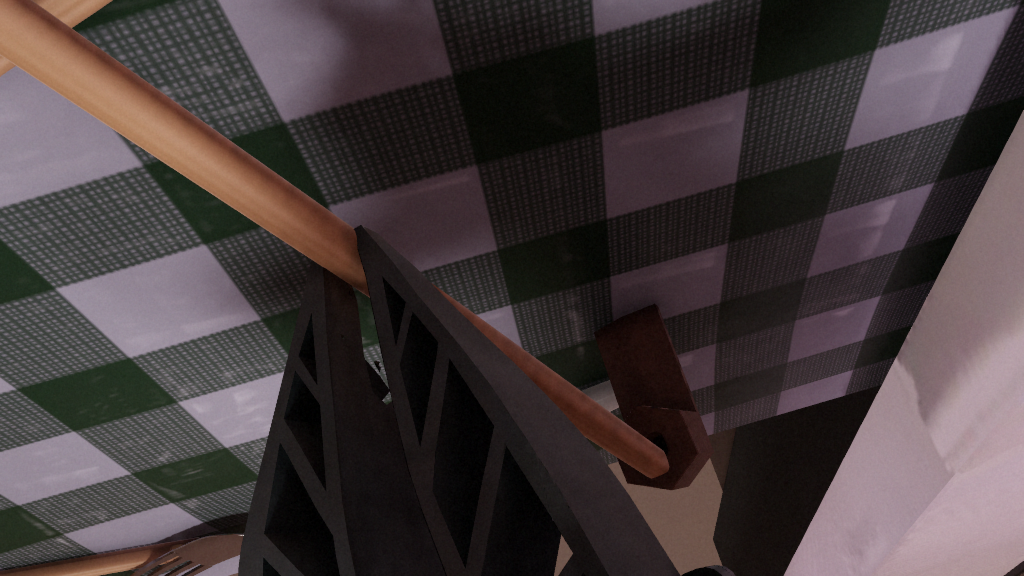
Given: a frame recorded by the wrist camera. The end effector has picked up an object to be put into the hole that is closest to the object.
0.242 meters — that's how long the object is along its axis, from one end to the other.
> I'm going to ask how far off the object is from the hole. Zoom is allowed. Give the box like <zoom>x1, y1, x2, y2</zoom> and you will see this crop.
<zoom>600, 400, 720, 520</zoom>
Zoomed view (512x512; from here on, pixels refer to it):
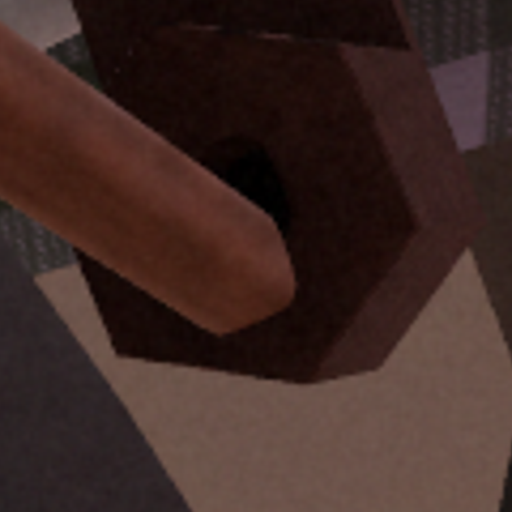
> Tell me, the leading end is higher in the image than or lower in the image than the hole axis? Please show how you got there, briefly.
Leading end at [243, 276], hole at [225, 200]
Gap along the axis ≈ 11.2 mm
Pushed straight in, it lands at [291, 271]
Its miss has a component of 70.1 px toward the bottom of the picture
Scale that way ≈ 17.71 px/mm
Offset = 70.1 / 17.71 = 4.0 mm
=> Lower
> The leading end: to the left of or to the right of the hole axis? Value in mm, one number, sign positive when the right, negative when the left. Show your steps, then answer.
Leading end at [243, 276], hole at [225, 200]
Gap along the axis ≈ 11.2 mm
Pushed straight in, it lands at [291, 271]
Its miss has a component of 63.9 px to the right
Scale that way ≈ 17.16 px/mm
Offset = 63.9 / 17.16 = 3.7 mm
=> 3.7
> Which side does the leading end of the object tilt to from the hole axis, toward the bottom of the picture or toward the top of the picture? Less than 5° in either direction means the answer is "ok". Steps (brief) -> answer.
Leading end at [243, 276]
30 mm back along its center line: [27, 129]
If it were straight, that would be at [93, 294]
The difference has a component of 163.6 px toward the top of the picture
At about 20.84 px/mm, that's 163.6 / 20.84 = 7.9 mm
Its rear end leans asin(7.9 / 30) = 15° that way, so its leading end points toward the bottom of the picture
=> Down
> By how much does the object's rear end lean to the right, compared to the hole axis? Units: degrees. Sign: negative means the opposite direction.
-7
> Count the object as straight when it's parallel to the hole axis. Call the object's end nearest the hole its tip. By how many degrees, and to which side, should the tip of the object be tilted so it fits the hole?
7° to the left
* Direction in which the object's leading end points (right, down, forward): [0.47, 0.38, 0.80]
